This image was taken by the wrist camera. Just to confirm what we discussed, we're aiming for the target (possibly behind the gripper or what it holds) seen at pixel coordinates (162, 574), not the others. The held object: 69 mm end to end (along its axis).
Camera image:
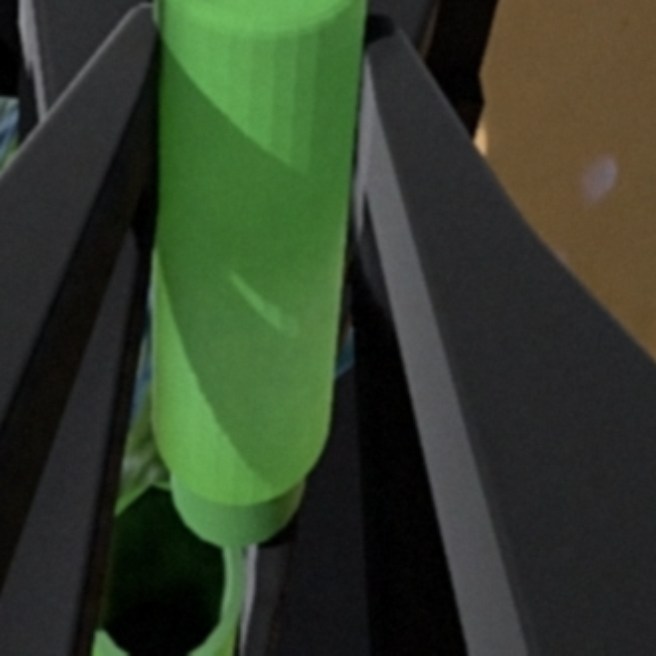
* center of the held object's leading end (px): (238,472)
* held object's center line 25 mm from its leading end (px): (245,308)
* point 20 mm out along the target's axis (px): (177,468)
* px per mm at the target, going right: 8.7
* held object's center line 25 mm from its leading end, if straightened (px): (264,321)
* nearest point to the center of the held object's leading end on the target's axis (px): (175,481)
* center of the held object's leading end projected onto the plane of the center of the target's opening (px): (222,563)

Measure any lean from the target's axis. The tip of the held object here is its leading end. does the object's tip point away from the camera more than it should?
no

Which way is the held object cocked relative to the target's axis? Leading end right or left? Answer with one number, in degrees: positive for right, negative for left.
5

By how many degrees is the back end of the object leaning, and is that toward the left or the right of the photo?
5°, toward the left.

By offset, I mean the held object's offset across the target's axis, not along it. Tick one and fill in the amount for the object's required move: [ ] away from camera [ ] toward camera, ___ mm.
Toward camera, 2.0 mm

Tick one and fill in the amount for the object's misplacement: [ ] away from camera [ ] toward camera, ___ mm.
Away from camera, 2.0 mm
